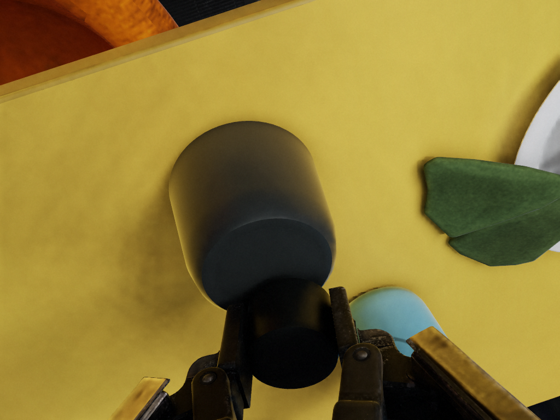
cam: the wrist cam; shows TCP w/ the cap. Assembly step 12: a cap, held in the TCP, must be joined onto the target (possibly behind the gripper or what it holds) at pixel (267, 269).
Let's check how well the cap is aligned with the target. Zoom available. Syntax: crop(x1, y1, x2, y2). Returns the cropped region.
crop(170, 80, 510, 420)
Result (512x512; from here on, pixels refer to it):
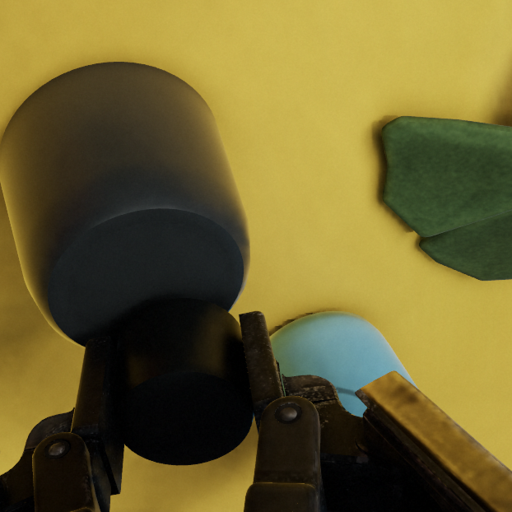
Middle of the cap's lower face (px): (181,347)
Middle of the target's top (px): (147,284)
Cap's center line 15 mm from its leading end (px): (183,386)
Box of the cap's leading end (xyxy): [117, 297, 244, 391]
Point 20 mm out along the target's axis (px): (160,336)
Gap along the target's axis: 6 mm
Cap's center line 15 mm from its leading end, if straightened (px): (192,387)
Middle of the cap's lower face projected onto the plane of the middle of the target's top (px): (176,331)
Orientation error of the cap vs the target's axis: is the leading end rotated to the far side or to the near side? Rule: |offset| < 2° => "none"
Far side
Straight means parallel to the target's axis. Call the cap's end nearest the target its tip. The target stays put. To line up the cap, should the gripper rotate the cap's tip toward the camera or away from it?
Rotate the tip 5° toward the camera.
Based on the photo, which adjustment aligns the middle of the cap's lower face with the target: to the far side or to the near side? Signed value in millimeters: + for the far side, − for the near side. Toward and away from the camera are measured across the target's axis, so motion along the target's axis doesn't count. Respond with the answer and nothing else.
-22
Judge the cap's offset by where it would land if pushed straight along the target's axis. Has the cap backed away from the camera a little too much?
Yes
